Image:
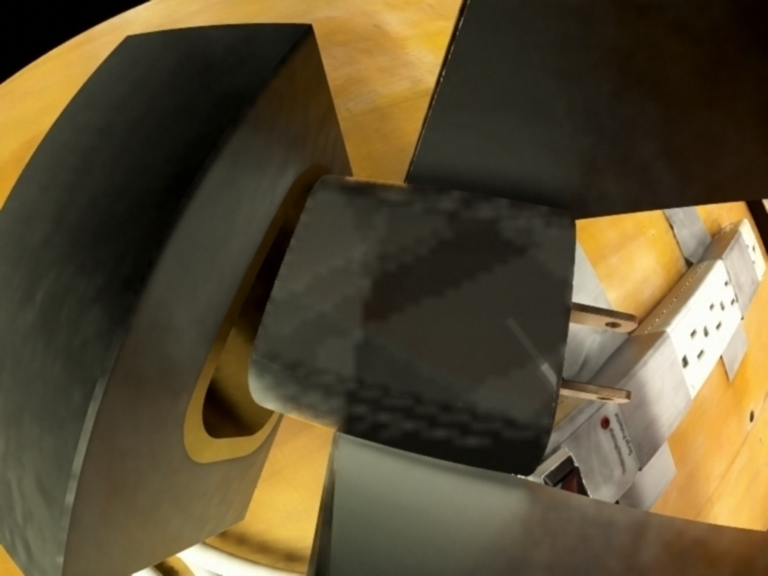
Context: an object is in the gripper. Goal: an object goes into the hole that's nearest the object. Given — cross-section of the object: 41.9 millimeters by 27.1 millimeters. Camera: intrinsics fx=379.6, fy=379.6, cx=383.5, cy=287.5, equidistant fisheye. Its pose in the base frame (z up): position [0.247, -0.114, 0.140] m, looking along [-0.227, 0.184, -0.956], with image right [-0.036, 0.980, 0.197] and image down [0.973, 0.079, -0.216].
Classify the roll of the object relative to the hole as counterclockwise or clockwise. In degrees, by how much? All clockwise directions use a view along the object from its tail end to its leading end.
Clockwise, 1 degree
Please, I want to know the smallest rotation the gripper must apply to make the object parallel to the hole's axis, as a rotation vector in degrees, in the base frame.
[-4, 3, -6]
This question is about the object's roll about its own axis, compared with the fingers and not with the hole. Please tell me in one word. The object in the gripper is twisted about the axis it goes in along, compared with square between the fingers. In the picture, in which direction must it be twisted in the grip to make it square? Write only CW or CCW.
CCW
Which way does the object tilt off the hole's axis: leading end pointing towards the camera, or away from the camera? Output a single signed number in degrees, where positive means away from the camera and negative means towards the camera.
4
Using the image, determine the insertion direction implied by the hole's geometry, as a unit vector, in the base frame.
[-0.31, -0.90, -0.30]
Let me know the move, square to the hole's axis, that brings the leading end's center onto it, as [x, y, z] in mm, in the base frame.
[6.2, -1.7, -1.4]
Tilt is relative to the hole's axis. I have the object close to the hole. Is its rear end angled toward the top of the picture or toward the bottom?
Top
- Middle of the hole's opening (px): (281,323)
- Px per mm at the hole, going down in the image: 5.4
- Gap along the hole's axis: 3.7 mm
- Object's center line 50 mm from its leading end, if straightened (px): (577,387)
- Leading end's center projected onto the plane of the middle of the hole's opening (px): (292,289)
